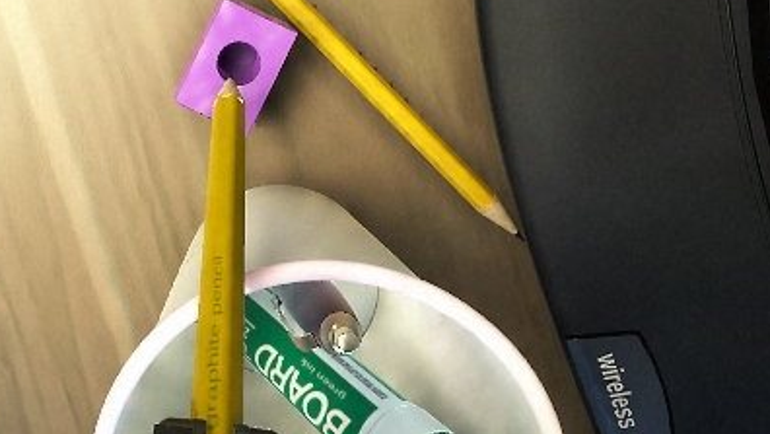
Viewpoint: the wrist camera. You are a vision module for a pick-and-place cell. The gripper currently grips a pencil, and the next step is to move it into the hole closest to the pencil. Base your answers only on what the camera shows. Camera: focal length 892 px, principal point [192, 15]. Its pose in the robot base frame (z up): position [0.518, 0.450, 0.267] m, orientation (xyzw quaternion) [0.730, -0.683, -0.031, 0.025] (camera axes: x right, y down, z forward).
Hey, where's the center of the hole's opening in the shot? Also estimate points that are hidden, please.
[238, 63]
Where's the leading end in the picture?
[230, 74]
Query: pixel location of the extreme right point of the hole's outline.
[261, 63]
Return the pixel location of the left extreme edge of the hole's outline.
[216, 63]
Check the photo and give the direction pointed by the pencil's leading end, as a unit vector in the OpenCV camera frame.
[0.06, -0.39, 0.92]
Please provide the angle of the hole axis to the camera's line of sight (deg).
8°
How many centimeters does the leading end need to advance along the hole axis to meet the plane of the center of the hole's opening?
Unclear when looking along the axis: roughly 1.70 to 4.20 cm. A side view would settle it.
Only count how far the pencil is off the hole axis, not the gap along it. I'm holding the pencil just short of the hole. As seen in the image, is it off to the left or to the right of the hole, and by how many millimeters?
To the left, 2.8 mm
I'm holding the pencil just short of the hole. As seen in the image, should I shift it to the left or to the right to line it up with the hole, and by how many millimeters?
To the right, 2.8 mm
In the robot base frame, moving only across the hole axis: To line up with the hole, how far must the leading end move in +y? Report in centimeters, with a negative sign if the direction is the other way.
-0.28
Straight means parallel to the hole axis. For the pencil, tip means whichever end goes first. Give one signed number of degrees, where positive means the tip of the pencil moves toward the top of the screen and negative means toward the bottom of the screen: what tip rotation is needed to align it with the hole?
-18
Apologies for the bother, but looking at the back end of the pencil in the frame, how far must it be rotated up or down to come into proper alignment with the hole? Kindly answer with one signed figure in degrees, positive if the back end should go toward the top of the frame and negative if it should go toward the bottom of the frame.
+18°
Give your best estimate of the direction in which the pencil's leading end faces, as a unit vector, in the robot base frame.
[0.32, -0.03, -0.95]
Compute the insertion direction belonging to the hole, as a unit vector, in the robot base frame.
[0.00, 0.00, -1.00]
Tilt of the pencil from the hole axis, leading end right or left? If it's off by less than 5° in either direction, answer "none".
none
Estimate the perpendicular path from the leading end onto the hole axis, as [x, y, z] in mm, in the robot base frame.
[0.3, -2.8, 0.0]
